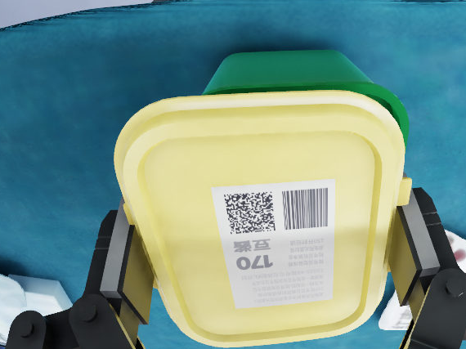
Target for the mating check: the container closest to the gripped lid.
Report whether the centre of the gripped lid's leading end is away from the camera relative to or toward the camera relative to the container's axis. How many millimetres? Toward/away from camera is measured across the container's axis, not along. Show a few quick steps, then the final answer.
Leading end at (269, 246), container at (297, 204)
Gap along the axis ≈ 23.7 mm
Pushed straight on, it lands at (266, 193)
Its miss has a component of 13.7 px toward the camera
Scale that way ≈ 2.08 px/mm
Offset = 13.7 / 2.08 = 6.6 mm
=> toward, 6.6 mm
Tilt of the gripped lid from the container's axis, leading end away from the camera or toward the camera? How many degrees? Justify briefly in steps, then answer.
If it were straight, the gripped lid would be seen about 51° from end-on
It's seen about 43° from end-on
Its rear end leans 51 - 43 = 8° toward the camera, so its leading end points away from the camera
=> away, 8°
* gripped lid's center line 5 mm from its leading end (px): (270, 258)
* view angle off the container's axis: 45°
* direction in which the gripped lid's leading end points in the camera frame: [-0.07, -0.46, 0.89]
